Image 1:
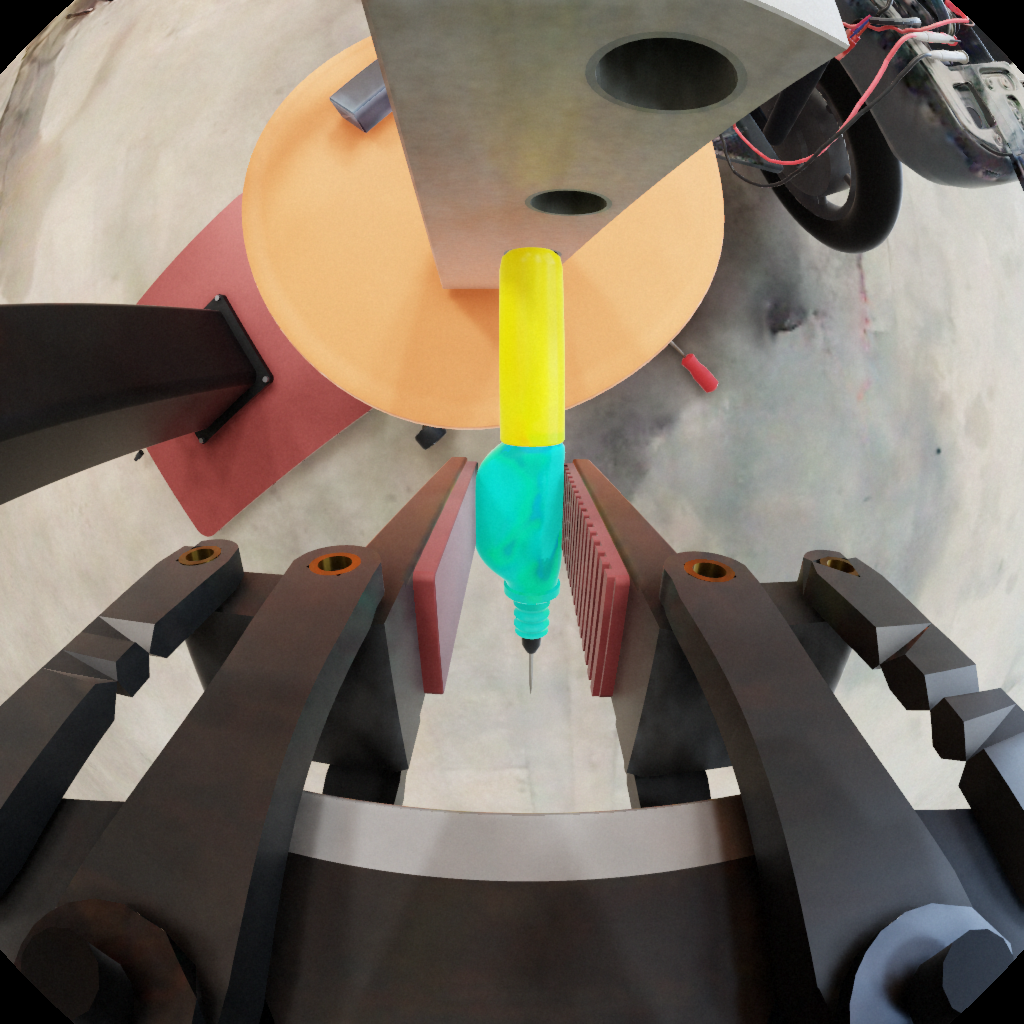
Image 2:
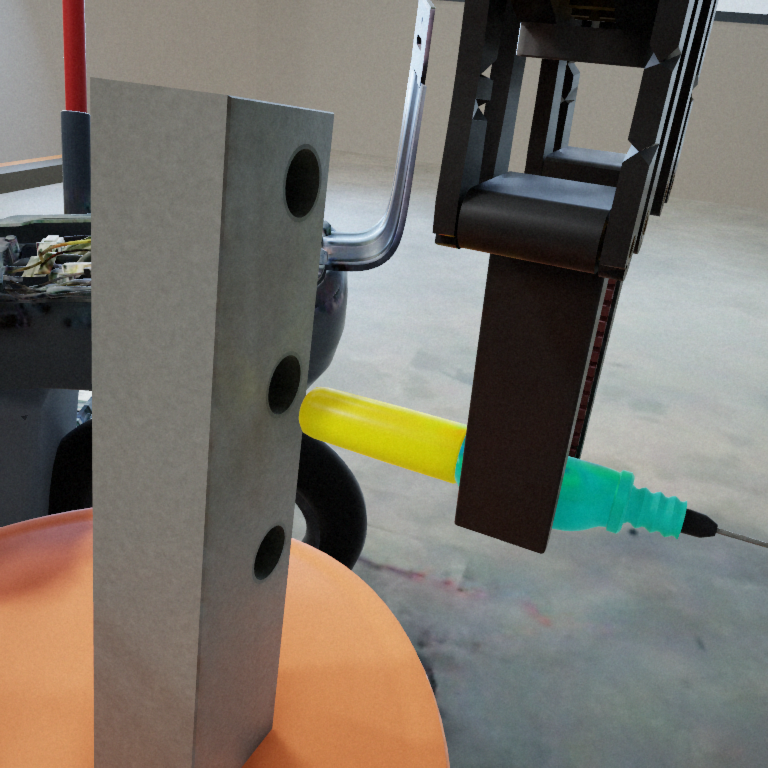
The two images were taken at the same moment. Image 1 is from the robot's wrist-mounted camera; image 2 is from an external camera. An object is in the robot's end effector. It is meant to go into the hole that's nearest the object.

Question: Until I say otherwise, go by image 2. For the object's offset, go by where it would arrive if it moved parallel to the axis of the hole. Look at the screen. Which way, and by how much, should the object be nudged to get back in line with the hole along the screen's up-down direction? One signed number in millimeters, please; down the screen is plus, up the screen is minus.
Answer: -5 mm

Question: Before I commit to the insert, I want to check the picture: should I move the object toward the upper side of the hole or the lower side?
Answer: Move it toward the upper side in the picture.

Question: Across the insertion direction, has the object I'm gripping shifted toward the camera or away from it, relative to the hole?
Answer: It has shifted toward the camera.

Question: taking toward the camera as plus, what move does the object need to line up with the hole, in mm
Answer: -8 mm
